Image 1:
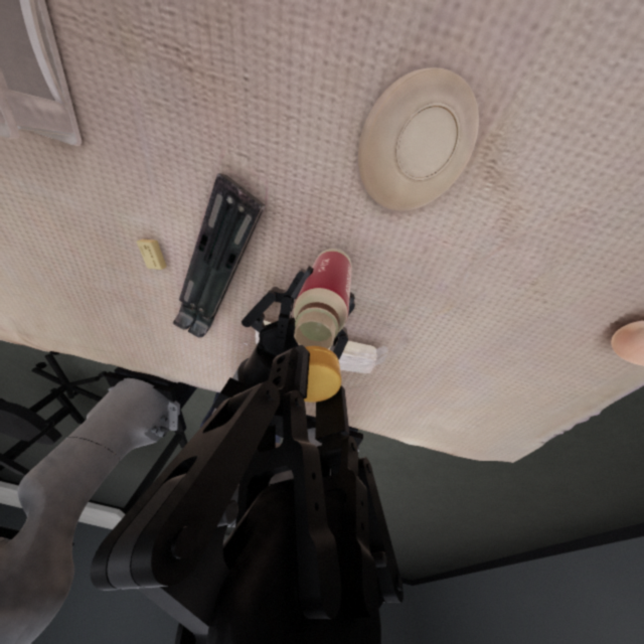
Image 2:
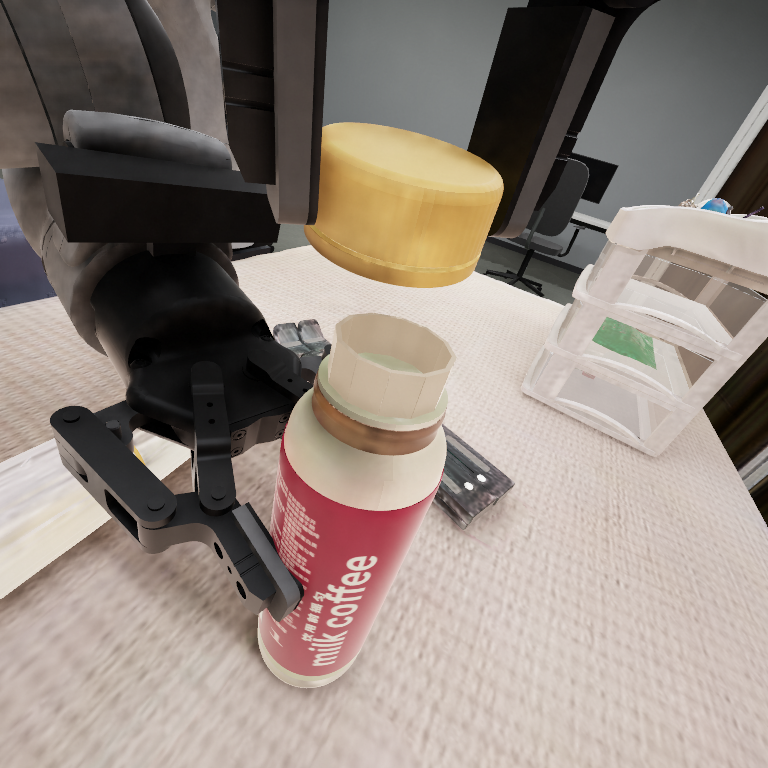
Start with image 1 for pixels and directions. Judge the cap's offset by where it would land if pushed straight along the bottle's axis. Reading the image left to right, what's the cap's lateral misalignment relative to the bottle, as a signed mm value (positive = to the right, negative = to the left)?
+4 mm
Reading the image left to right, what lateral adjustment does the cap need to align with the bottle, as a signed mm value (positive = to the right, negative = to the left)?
-4 mm
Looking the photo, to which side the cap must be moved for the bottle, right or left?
Left
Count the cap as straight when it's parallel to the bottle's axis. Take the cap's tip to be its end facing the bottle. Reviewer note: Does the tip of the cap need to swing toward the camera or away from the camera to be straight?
The tip needs to swing 2° toward the camera.
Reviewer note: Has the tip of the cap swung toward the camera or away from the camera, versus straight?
The tip has swung 2° away from the camera.
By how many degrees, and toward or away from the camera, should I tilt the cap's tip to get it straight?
2 degrees, toward the camera.
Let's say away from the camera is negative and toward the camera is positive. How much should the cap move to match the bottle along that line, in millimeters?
+7 mm
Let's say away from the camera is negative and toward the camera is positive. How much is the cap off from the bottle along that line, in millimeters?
-7 mm
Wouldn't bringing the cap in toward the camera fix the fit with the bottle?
Yes
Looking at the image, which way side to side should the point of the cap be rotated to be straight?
Right
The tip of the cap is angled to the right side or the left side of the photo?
It is angled to the left side.
